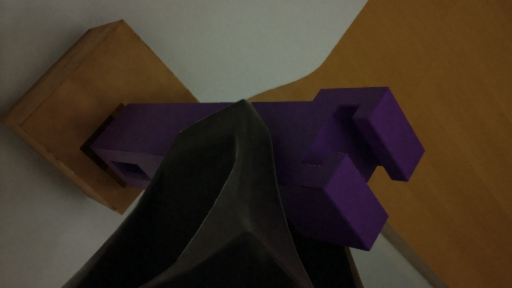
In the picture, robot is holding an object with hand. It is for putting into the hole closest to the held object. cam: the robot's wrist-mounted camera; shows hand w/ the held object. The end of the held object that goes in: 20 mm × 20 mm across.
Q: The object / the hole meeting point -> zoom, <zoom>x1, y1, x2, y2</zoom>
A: <zoom>30, 40, 210, 220</zoom>
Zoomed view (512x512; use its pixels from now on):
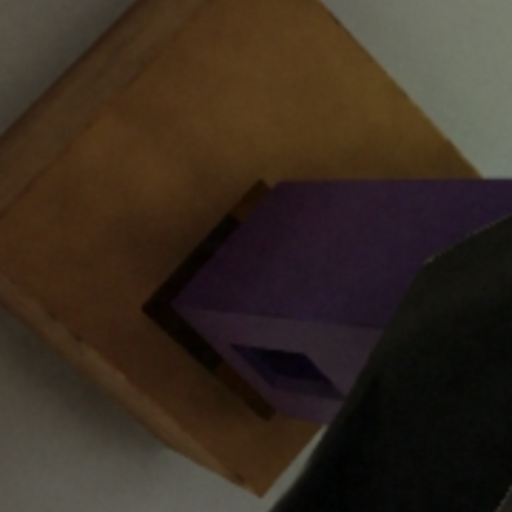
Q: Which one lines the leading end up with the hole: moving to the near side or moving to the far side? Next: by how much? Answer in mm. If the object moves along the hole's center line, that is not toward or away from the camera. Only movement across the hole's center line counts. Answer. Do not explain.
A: near side, 0.2 mm
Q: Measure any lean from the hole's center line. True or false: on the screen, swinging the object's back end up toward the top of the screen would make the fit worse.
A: True
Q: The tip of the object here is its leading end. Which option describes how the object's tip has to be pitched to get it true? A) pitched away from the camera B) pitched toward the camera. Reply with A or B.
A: A
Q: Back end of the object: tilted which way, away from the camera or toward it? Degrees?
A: Away from the camera, 8°
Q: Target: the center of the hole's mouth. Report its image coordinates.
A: [263, 301]
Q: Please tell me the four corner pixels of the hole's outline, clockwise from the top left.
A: [260, 177], [378, 294], [267, 423], [139, 308]
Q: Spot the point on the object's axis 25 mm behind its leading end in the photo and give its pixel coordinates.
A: [388, 309]
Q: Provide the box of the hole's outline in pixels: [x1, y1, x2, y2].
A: [139, 177, 378, 423]
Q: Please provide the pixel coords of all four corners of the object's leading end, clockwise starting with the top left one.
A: [271, 183], [371, 293], [275, 412], [166, 303]
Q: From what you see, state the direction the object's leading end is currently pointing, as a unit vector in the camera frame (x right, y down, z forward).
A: [-0.66, -0.04, 0.75]
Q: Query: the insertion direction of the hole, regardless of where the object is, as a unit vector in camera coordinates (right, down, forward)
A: [-0.53, -0.08, 0.84]
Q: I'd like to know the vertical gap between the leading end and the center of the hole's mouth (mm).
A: 2.3 mm
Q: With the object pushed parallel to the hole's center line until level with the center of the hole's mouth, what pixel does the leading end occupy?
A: [266, 296]
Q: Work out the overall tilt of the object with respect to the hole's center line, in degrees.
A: 9 degrees
